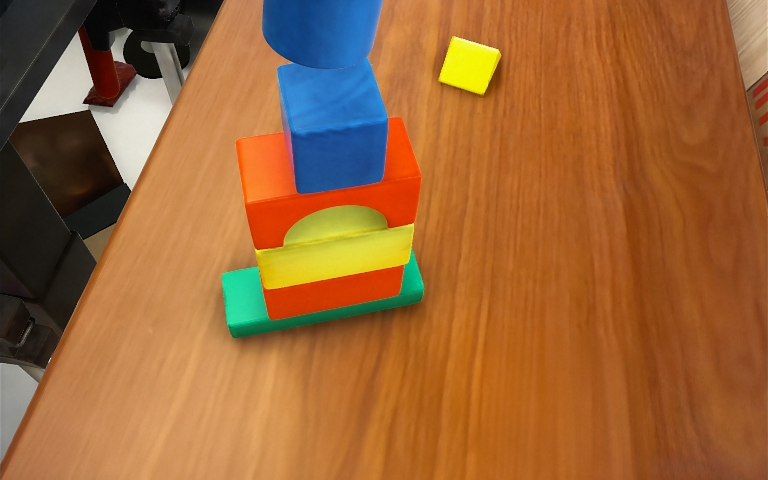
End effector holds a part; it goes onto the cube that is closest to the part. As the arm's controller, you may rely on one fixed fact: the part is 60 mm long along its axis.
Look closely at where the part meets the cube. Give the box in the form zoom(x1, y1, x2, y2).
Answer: zoom(190, 0, 420, 230)
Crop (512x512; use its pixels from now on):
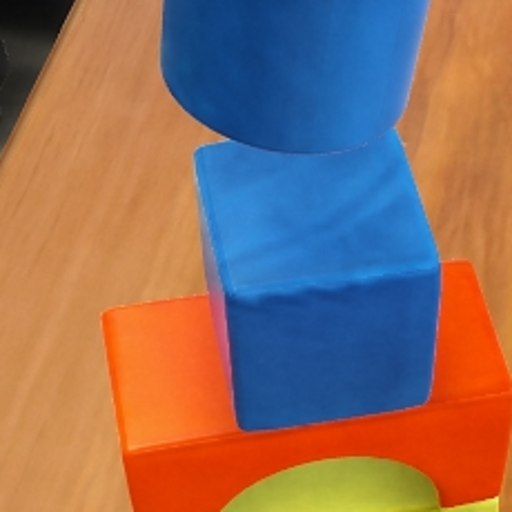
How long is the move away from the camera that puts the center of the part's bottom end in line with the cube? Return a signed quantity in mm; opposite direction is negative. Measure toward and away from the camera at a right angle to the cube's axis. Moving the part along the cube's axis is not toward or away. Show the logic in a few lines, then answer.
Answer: Leading end at (285, 79), cube at (314, 201)
Gap along the axis ≈ 21.8 mm
Pushed straight on, it lands at (291, 211)
Its miss has a component of 10.0 px nearer to the camera
Scale that way ≈ 5.27 px/mm
Offset = 10.0 / 5.27 = 1.9 mm
=> 1.9
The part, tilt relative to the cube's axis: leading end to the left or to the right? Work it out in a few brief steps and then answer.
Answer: Leading end at (285, 79)
10 mm back along its center line: (294, 6)
If it were straight, that would be at (282, 9)
The difference has a component of 12.6 px to the right
At about 8.65 px/mm, that's 12.6 / 8.65 = 1.5 mm
Its rear end leans asin(1.5 / 10) = 9° that way, so its leading end points to the left
=> Left
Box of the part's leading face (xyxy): [160, 7, 407, 159]
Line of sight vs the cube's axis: 46 degrees
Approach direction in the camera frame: [-0.05, 0.55, 0.84]
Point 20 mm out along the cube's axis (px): (311, 81)
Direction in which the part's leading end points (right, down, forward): [-0.19, 0.60, 0.78]
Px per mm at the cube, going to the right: 7.4
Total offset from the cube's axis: 3.6 mm
